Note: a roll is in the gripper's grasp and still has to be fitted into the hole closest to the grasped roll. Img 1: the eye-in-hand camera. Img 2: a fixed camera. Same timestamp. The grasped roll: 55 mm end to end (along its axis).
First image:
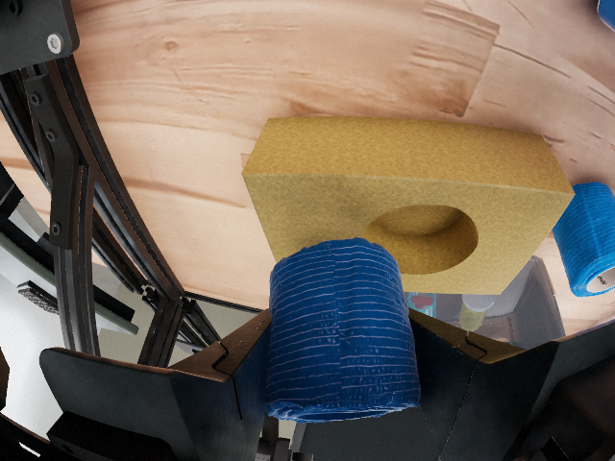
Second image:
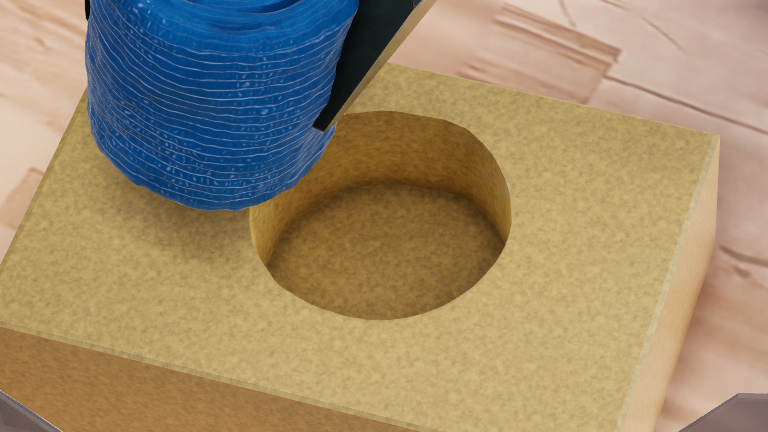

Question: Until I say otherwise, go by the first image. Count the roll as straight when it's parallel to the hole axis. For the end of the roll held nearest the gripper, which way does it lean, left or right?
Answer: right
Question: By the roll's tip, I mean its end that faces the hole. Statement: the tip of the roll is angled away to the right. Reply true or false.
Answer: false
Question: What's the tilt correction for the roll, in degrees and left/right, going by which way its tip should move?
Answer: 11° right
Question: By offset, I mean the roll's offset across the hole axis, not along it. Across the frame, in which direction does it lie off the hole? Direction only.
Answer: left
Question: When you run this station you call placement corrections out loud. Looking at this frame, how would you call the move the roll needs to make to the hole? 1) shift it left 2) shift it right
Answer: 2
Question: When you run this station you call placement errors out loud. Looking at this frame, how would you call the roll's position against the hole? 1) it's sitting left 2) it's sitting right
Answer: 1
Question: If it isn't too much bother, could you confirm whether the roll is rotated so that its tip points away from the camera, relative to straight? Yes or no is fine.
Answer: Yes
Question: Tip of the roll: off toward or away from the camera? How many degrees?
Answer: Away, 2°
